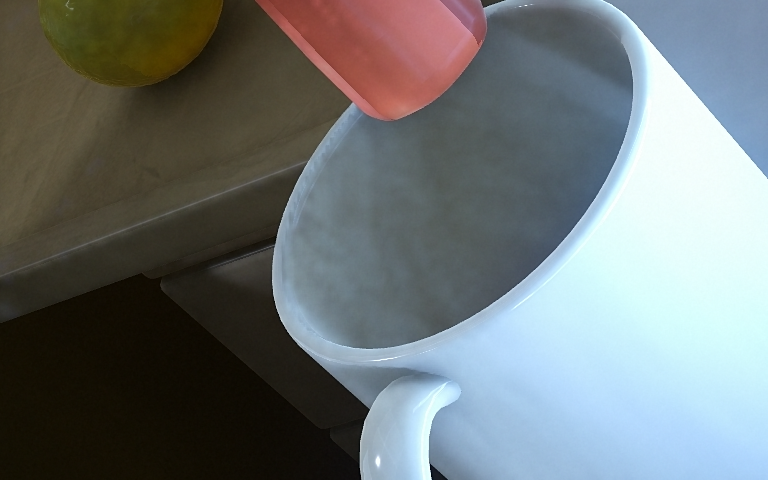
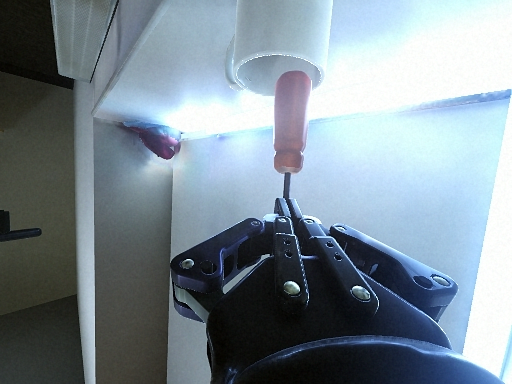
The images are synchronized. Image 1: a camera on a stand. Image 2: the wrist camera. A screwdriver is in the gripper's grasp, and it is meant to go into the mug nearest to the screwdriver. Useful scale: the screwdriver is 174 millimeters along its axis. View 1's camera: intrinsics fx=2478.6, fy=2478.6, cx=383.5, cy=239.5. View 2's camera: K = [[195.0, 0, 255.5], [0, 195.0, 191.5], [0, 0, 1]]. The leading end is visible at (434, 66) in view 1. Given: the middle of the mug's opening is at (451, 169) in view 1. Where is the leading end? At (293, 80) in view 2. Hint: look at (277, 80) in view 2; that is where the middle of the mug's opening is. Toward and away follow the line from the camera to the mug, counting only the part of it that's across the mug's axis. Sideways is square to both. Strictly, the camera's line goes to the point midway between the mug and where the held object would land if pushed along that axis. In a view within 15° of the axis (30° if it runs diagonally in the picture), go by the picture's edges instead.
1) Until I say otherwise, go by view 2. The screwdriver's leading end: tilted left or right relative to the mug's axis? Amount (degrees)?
1° left
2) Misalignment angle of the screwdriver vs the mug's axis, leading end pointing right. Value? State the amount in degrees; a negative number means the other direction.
-1
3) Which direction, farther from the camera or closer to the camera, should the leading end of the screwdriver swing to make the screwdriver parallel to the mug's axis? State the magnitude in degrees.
11° closer
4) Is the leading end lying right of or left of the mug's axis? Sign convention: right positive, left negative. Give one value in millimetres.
15.2
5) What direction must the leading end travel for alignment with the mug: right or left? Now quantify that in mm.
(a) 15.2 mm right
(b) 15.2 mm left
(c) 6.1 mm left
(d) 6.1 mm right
b
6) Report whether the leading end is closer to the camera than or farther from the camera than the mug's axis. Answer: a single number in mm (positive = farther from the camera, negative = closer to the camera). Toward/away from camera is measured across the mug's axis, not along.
-16.7
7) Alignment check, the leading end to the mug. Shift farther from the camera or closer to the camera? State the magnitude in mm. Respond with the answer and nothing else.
16.7 mm farther
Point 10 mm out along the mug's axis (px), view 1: (421, 139)
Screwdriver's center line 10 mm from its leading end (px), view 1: (401, 33)
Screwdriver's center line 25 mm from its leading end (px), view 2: (292, 106)
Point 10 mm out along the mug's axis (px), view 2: (277, 90)
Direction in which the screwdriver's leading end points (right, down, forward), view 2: [0.07, -0.99, 0.09]
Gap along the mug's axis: 7.8 mm
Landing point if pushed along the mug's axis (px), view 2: (294, 72)
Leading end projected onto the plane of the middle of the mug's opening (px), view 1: (456, 90)
